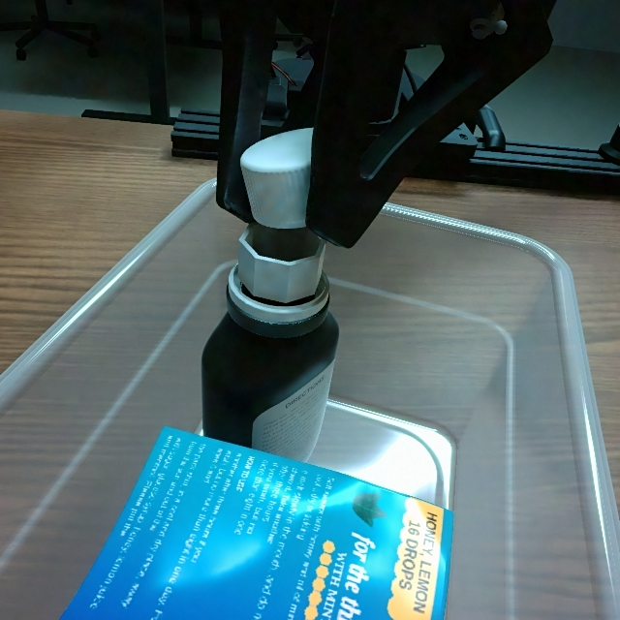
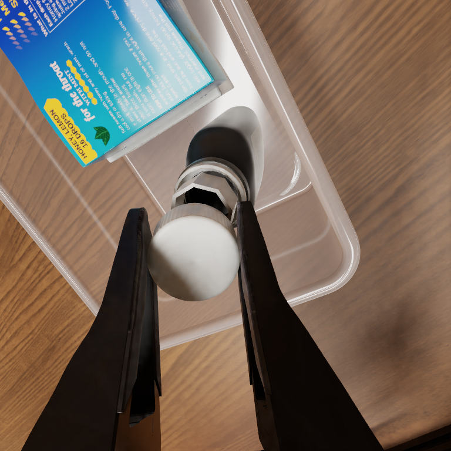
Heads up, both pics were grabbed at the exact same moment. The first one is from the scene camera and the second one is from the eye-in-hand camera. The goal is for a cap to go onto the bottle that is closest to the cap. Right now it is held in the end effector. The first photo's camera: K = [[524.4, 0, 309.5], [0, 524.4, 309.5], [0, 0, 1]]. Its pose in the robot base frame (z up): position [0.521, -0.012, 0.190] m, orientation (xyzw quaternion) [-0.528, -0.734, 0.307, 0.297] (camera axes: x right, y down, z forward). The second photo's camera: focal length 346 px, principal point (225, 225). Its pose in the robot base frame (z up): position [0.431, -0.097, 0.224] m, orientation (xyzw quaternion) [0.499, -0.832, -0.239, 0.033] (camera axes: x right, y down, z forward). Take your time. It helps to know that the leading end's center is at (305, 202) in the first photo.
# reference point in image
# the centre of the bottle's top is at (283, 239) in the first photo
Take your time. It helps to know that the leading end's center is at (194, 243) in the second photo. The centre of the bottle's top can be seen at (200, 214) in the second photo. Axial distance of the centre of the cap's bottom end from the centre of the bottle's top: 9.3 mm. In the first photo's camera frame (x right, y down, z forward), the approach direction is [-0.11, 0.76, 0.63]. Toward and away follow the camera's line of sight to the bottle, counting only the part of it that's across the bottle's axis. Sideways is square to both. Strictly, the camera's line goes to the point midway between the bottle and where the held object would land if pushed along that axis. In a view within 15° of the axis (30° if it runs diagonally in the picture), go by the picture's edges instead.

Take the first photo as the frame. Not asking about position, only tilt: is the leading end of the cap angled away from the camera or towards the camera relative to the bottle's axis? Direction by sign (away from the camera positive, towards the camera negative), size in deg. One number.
-4

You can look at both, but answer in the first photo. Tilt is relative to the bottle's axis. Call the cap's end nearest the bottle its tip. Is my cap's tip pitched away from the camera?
No.

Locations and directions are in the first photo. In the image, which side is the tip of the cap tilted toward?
Right

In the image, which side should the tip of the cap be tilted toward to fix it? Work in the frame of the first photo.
Left

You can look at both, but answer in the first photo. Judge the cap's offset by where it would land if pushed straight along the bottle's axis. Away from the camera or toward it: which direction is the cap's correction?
Toward the camera.

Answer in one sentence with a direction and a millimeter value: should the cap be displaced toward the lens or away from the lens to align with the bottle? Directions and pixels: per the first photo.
It should be displaced 5.2 mm toward the lens.

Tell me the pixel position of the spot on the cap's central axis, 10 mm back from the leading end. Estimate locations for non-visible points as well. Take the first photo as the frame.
(298, 167)

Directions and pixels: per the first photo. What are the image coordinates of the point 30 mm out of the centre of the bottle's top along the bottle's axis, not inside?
(293, 133)

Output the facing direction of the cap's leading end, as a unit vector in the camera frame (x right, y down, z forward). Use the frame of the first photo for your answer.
[0.18, 0.80, 0.57]

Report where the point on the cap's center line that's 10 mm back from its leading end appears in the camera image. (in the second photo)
(194, 254)

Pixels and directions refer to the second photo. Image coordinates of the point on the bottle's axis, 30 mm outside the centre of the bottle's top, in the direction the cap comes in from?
(175, 256)

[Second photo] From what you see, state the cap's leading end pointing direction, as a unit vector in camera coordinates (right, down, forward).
[-0.07, -0.29, 0.96]

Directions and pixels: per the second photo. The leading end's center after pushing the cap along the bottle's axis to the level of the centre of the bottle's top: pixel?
(201, 232)

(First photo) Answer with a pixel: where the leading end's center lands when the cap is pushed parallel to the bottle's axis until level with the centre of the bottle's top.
(302, 232)

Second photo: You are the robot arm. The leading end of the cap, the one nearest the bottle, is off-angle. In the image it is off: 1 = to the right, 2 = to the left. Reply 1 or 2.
2

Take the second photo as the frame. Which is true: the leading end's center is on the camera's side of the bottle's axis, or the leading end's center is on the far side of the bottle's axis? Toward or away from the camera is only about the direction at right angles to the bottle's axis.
Far side

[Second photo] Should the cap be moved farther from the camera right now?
No
